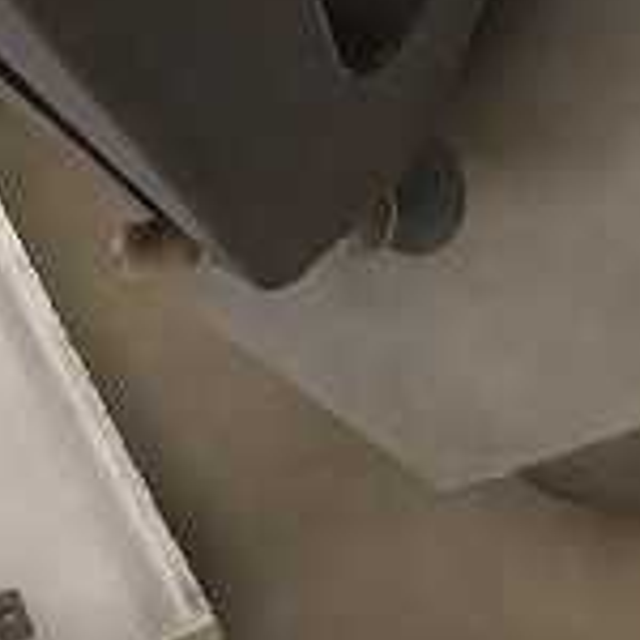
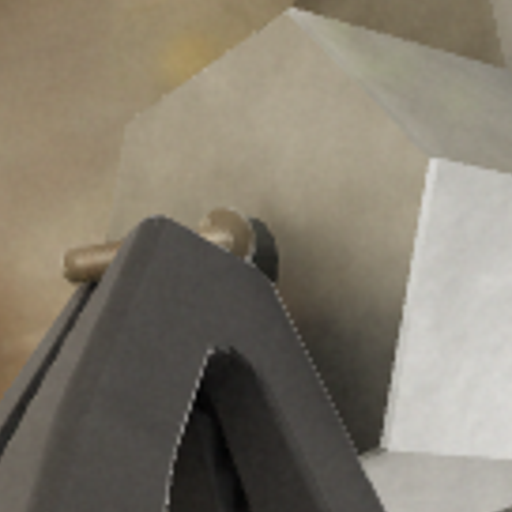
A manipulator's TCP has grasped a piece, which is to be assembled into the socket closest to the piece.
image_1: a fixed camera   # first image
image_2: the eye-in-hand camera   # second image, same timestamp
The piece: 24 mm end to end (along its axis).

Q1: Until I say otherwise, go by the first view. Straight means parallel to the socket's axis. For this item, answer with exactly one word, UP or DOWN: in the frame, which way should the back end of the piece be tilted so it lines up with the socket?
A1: DOWN
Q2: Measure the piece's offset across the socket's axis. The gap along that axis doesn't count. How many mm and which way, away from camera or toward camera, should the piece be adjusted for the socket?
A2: 3 mm toward the camera.
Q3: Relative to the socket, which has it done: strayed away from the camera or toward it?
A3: away
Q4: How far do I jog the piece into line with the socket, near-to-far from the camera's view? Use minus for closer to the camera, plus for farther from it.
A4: -3 mm
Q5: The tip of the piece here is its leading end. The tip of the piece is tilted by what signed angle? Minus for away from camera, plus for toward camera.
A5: -11.8°
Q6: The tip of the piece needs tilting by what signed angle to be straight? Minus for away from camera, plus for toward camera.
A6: +11.8°
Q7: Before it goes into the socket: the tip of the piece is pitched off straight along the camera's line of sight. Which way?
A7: Away from the lens
